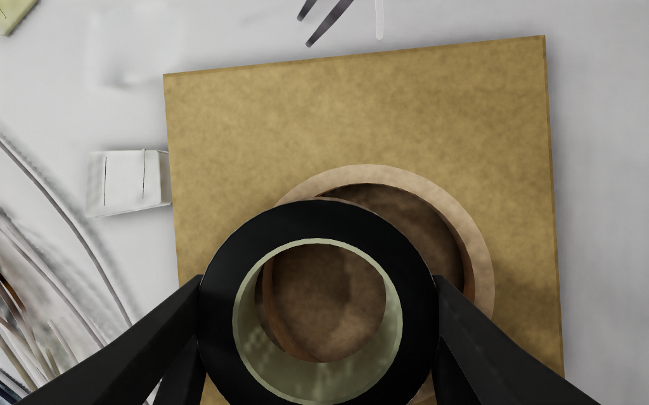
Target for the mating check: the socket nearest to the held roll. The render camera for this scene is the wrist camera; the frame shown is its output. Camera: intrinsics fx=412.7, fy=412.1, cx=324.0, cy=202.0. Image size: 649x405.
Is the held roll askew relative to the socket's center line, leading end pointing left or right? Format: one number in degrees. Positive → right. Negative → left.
-5
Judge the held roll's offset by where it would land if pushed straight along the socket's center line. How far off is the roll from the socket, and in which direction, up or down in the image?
2.4 mm down
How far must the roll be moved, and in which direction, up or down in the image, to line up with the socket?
2.4 mm up
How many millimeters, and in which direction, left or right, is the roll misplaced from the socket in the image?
12.8 mm, left
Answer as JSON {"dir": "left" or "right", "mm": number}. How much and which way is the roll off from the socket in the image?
{"dir": "left", "mm": 12.8}
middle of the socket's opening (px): (365, 288)
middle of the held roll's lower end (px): (320, 298)
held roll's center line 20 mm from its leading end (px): (317, 321)
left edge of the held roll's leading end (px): (218, 297)
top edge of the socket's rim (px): (366, 182)
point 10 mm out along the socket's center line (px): (365, 297)
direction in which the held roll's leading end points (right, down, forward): [0.02, -0.05, 1.00]
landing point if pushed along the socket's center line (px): (320, 295)
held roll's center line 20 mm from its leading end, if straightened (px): (310, 320)
